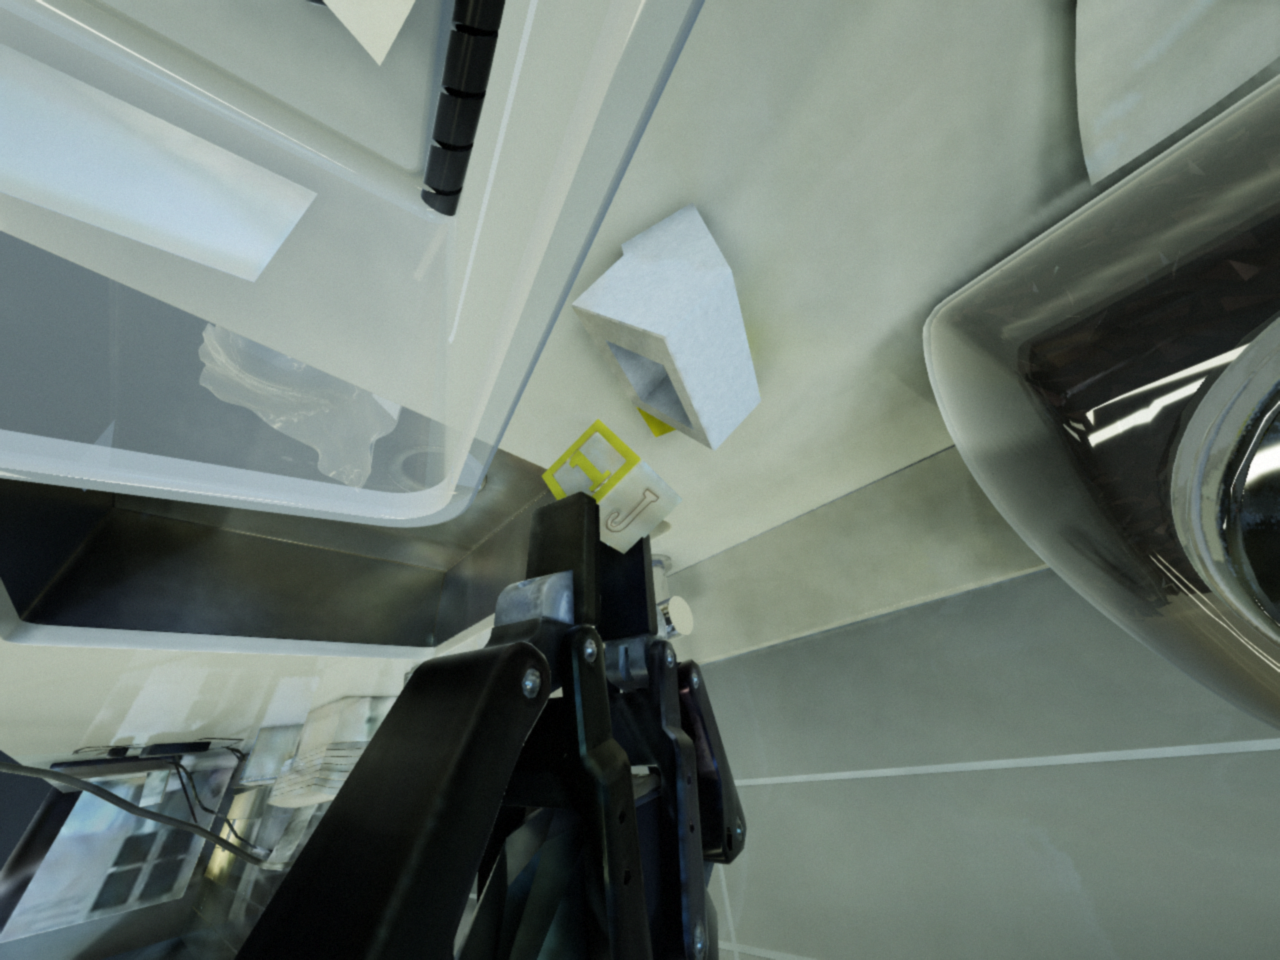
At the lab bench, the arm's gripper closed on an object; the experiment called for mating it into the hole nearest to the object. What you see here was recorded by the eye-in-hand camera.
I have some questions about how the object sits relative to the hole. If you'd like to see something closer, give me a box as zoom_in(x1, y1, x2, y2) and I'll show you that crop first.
zoom_in(500, 260, 810, 570)
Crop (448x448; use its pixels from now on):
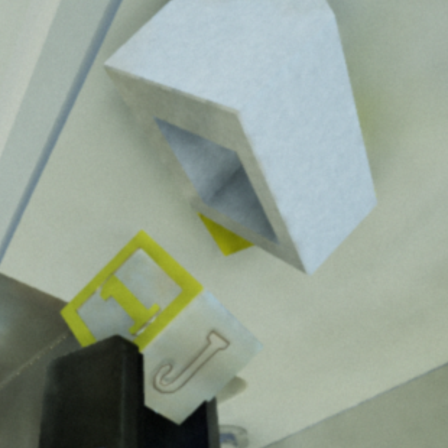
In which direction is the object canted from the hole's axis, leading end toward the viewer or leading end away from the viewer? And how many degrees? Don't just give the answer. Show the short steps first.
If it were straight, the object would be seen about 81° from end-on
It's seen about 89° from end-on
Its tail end leans 89 - 81 = 8° away from the viewer, so its leading end points toward the viewer
So: toward, 8°
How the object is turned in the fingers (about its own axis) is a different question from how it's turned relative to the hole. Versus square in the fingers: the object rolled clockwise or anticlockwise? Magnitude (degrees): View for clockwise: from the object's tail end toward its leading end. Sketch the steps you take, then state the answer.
Across its leading end, its midline runs from [169, 255] to [232, 316]
Square in the fingers, that would run from [171, 256] to [231, 315]
So it's rolled about 3° anticlockwise
So: anticlockwise, 3°
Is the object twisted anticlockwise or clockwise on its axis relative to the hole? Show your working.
Across its leading end, its midline runs from [169, 255] to [232, 316]
Matched to the hole, that would run from [171, 256] to [231, 315]
So it's rolled about 3° anticlockwise
So: anticlockwise
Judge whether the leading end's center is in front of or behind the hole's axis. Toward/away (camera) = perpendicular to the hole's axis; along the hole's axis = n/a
in front
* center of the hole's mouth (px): [217, 182]
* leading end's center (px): [203, 288]
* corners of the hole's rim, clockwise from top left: [151, 115], [235, 150], [281, 246], [204, 204]
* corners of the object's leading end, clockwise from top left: [141, 228], [203, 286], [265, 347], [204, 290]
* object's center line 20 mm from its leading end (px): [148, 346]
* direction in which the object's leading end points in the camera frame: [0.69, -0.72, -0.03]
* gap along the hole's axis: 25.5 mm
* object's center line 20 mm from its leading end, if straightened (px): [147, 347]
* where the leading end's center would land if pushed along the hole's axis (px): [272, 216]
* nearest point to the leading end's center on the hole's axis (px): [152, 248]
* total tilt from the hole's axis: 9°
